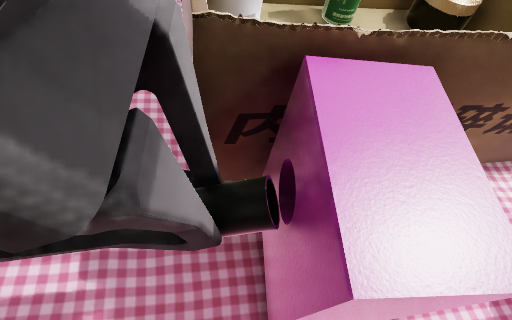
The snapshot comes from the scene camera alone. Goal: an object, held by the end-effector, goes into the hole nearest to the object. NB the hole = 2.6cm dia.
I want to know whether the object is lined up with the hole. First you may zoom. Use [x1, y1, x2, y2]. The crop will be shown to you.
[200, 150, 340, 290]
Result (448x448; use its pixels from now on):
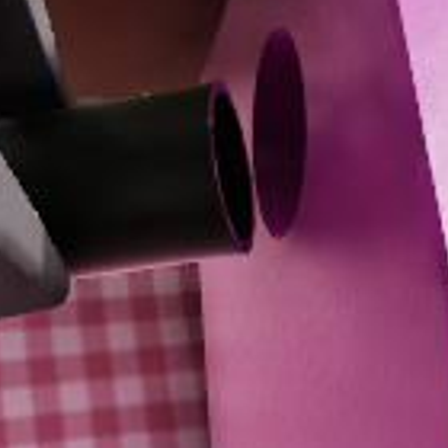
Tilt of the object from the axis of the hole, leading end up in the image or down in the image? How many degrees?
Up, 10°
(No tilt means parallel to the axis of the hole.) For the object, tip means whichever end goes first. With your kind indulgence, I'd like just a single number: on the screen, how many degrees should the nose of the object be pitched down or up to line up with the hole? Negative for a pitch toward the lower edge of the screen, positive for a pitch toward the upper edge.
-10°
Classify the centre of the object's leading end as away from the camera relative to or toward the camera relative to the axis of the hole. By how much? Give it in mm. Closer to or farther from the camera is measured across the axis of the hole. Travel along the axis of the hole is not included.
Toward, 0.2 mm
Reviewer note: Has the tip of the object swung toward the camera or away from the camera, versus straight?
The tip has swung 24° toward the camera.
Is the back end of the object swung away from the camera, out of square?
Yes
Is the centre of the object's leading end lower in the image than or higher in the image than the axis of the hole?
Lower
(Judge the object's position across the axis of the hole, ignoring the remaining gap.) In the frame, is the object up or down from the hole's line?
It's down from the line in the frame.
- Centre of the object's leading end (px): (233, 165)
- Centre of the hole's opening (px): (276, 131)
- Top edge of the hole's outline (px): (276, 26)
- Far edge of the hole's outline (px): (252, 132)
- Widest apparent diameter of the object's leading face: 177 px
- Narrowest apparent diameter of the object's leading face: 35 px
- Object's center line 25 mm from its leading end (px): (42, 197)
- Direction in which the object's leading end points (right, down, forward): [0.96, -0.19, -0.23]
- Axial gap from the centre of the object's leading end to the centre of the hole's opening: 5.4 mm
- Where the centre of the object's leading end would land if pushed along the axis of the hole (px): (276, 166)
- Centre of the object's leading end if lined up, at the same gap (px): (233, 130)
